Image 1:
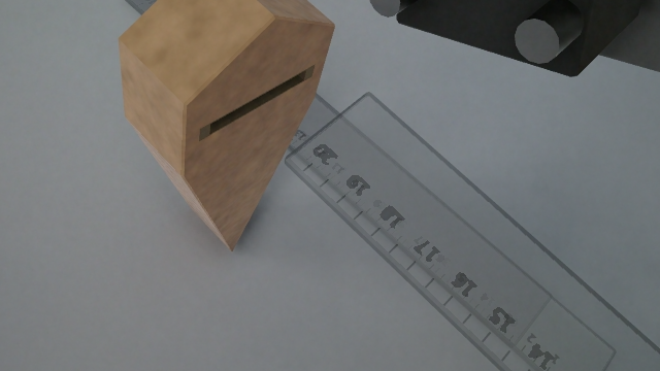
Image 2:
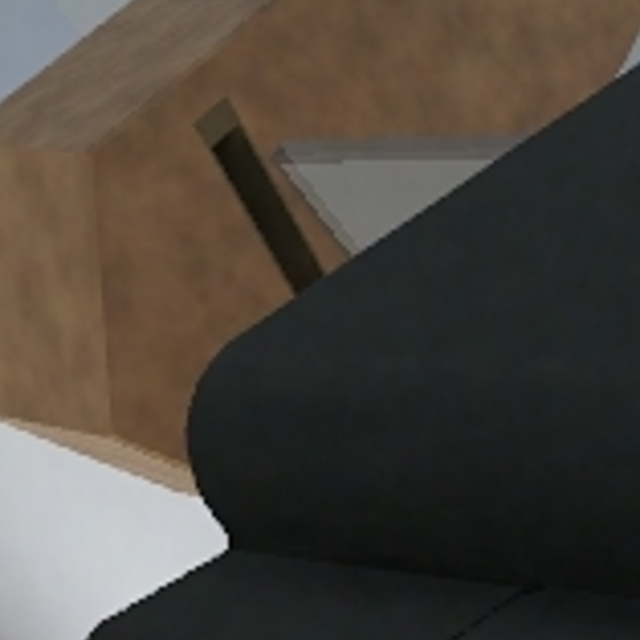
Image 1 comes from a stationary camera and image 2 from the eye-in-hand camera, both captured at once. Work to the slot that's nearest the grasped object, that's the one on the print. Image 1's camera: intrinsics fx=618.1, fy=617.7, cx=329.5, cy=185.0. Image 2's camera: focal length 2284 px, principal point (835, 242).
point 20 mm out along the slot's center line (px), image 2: (440, 279)
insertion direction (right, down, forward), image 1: [-0.69, -0.67, 0.27]
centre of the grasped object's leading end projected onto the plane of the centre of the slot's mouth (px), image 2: (243, 248)
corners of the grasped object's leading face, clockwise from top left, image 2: (276, 140), (445, 359), (435, 373), (265, 155)
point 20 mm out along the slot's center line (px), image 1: (319, 157)
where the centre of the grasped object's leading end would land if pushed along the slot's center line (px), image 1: (278, 79)
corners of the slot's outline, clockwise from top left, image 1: (210, 124), (306, 69), (303, 80), (209, 134)
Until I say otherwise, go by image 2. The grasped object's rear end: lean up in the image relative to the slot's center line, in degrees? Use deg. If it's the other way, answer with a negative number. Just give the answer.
4
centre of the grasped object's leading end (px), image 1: (327, 125)
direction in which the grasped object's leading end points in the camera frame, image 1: [-0.71, -0.67, 0.21]
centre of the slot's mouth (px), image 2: (297, 262)
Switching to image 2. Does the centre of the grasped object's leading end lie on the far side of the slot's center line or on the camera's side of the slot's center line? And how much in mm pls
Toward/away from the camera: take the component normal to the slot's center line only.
6.4 mm to the camera's side
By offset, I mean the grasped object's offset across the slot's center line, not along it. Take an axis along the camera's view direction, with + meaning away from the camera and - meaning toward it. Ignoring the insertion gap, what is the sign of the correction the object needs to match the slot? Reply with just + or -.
+
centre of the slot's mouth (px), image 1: (260, 100)
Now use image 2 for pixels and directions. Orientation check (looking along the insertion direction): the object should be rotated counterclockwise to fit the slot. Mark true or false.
False
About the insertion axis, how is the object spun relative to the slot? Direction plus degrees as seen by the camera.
CCW 8°
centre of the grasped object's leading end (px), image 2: (359, 261)
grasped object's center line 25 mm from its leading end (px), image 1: (409, 200)
